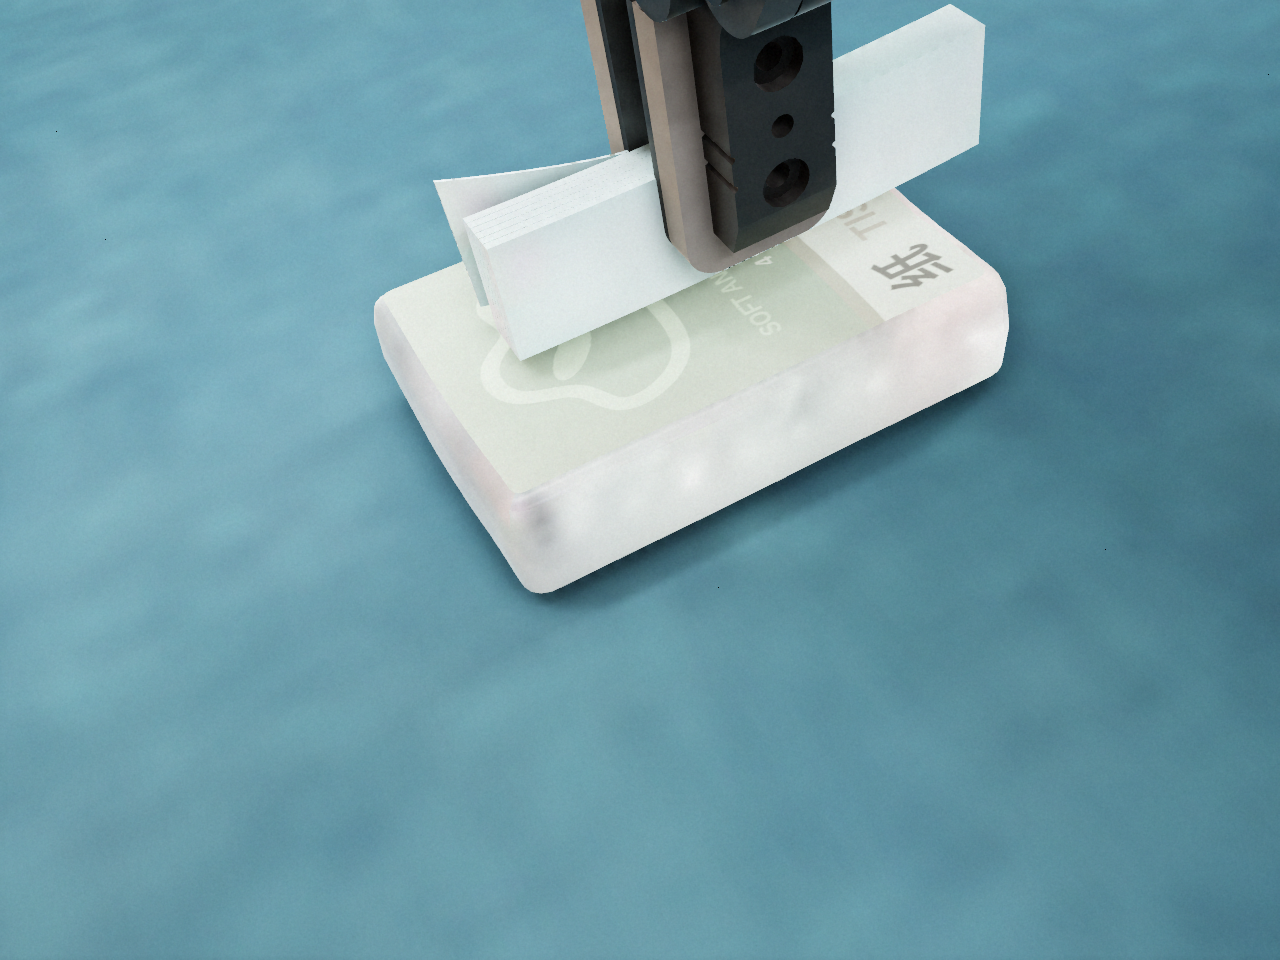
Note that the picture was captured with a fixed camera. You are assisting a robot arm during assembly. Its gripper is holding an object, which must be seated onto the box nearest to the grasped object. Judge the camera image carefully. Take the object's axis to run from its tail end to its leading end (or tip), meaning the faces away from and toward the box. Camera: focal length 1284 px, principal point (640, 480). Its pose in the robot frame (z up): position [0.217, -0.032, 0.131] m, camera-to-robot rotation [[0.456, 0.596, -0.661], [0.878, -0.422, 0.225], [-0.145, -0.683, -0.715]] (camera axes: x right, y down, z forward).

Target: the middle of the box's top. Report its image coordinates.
(674, 279)

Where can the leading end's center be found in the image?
(740, 230)

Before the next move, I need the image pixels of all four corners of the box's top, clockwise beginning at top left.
(375, 293), (800, 114), (1001, 265), (506, 498)

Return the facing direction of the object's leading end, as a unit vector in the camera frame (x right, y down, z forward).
[0.15, 0.66, 0.74]

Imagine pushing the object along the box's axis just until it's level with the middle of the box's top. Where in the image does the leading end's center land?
(742, 249)

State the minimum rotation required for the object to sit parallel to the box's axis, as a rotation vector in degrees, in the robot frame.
[-1, -2, 0]

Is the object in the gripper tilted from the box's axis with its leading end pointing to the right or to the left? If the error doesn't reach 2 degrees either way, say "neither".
neither

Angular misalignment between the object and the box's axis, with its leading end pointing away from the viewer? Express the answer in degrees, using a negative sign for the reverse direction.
1.9

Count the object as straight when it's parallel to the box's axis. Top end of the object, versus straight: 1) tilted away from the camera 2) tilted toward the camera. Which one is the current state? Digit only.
2

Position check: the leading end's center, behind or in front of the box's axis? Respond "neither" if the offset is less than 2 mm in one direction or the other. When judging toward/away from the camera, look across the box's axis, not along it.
behind

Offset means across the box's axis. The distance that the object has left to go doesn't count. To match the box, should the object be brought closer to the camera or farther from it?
Closer

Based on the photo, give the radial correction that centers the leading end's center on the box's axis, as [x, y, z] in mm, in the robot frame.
[-0.1, -11.1, 0.0]

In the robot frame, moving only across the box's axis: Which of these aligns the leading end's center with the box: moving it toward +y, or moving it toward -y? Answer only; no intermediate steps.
-y
